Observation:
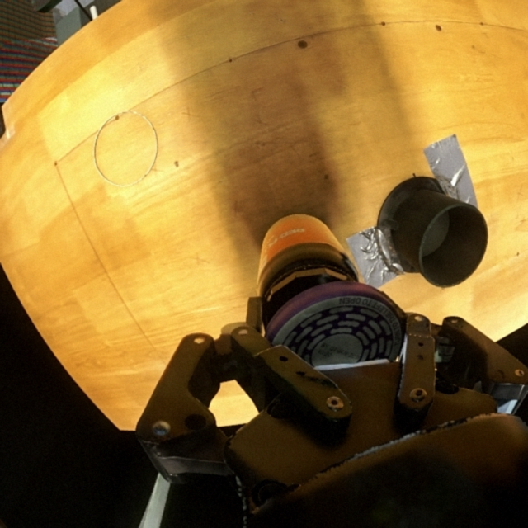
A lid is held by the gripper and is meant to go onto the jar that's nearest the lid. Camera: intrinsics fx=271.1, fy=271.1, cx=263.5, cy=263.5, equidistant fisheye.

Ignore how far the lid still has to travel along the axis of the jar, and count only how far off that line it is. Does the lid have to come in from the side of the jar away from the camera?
No

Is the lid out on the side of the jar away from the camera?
No

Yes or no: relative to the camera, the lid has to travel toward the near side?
No

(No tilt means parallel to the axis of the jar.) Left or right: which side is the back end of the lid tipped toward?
Right

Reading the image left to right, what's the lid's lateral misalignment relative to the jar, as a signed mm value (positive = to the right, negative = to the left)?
+6.2 mm

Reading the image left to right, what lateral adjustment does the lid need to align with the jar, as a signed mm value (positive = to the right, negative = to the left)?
-6.2 mm
